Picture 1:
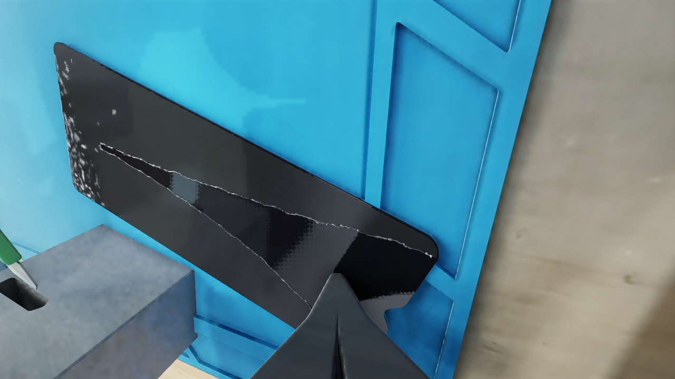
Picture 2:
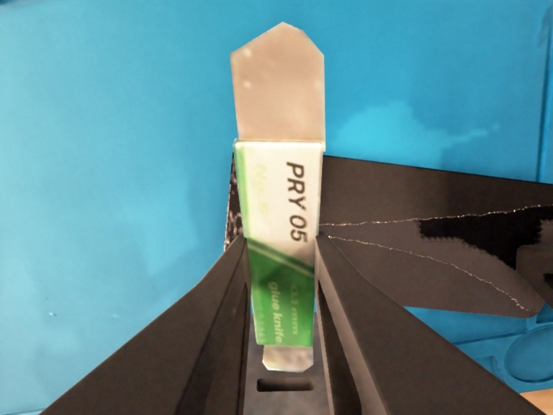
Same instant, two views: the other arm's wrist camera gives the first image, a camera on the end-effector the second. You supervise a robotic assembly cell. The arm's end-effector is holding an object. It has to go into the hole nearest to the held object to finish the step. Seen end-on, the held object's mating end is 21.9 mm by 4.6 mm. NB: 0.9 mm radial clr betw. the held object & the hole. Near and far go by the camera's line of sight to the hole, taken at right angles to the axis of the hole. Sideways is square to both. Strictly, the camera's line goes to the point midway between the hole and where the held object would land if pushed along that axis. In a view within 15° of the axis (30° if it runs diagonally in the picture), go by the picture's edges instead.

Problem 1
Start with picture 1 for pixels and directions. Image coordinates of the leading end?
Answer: [26, 282]
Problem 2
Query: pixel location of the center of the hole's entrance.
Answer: [21, 294]
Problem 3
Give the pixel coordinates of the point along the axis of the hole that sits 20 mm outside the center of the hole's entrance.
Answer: [4, 255]
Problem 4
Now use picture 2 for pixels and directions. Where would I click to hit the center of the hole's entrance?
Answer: [286, 384]
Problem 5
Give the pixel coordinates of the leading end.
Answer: [286, 371]
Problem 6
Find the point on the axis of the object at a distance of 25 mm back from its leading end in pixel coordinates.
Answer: [285, 331]
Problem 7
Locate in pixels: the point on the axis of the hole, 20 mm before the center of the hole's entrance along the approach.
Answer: [285, 346]
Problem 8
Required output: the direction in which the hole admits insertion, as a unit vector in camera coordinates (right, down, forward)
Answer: [0.02, 0.92, 0.40]
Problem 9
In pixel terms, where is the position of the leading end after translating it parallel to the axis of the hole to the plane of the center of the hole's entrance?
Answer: [286, 379]
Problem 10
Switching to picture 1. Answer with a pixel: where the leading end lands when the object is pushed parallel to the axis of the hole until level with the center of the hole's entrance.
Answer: [30, 289]
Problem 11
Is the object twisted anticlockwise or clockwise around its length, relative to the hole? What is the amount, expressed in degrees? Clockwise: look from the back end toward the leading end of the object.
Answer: 2.9° clockwise
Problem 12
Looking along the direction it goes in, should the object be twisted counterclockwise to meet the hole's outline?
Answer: Yes.
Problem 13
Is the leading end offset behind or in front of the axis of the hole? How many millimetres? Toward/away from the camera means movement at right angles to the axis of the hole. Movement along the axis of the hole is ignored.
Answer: 1 mm behind
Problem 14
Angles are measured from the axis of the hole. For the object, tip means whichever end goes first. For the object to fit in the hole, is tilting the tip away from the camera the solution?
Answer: No
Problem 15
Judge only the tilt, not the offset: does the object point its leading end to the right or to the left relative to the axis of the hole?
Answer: right
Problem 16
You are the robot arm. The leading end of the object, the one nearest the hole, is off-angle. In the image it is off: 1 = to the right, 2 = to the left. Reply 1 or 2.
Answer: 1
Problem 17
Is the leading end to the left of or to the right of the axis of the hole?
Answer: right
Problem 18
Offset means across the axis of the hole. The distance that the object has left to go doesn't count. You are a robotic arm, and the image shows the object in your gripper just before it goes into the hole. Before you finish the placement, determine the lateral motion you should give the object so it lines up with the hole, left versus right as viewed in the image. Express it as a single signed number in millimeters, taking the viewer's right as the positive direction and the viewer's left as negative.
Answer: -3 mm
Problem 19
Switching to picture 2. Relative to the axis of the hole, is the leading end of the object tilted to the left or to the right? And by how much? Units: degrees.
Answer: 0.2° right
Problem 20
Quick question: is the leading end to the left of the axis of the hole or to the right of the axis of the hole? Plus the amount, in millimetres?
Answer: 0 mm
